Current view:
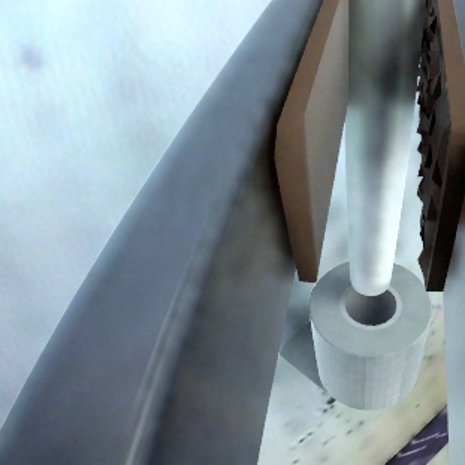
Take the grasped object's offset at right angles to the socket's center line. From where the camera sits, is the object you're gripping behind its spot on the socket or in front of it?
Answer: Behind
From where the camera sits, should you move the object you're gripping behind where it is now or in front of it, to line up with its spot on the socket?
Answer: In front
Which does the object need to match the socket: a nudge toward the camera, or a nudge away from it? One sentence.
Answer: It needs a nudge toward the camera.
